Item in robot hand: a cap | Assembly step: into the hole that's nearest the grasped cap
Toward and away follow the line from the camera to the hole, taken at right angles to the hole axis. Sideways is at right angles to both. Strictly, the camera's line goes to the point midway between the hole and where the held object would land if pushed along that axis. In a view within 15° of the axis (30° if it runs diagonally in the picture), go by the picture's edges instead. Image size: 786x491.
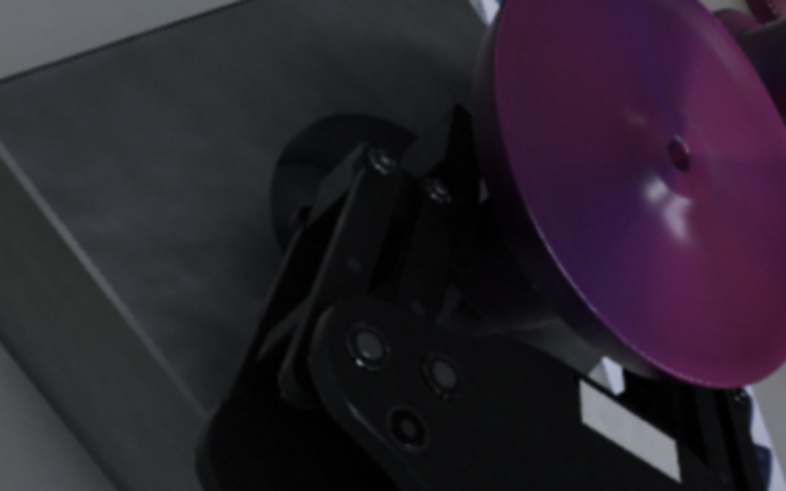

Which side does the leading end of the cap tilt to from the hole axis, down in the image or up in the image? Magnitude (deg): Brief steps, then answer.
Leading end at (507, 242)
30 mm back along its center line: (612, 189)
If it were straight, that would be at (610, 188)
The difference has a component of 2.1 px down in the image
At about 5.55 px/mm, that's 2.1 / 5.55 = 0.4 mm
Its rear end leans asin(0.4 / 30) = 1° that way, so its leading end points up in the image
Final answer: 1° up
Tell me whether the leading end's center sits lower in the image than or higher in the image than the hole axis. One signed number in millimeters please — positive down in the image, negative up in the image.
+16.7
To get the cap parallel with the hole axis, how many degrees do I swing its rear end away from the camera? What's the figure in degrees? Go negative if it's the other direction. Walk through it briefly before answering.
If it were straight, the cap would be seen about 44° from end-on
It's seen about 45° from end-on
Its rear end leans 45 - 44 = 1° farther from the camera, so its leading end points closer to the camera
Final answer: -1
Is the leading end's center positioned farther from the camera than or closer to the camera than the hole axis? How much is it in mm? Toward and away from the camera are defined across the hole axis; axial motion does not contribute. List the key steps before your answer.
Leading end at (507, 242), hole at (382, 219)
Gap along the axis ≈ 16.0 mm
Pushed straight in, it lands at (461, 266)
Its miss has a component of 43.6 px farther from the camera
Scale that way ≈ 3.8 px/mm
Offset = 43.6 / 3.8 = 11.5 mm
Final answer: 11.5 mm farther
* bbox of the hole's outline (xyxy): [270, 113, 476, 331]
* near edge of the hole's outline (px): (290, 267)
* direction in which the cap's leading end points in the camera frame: [-0.70, 0.33, 0.64]
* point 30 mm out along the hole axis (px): (469, 162)
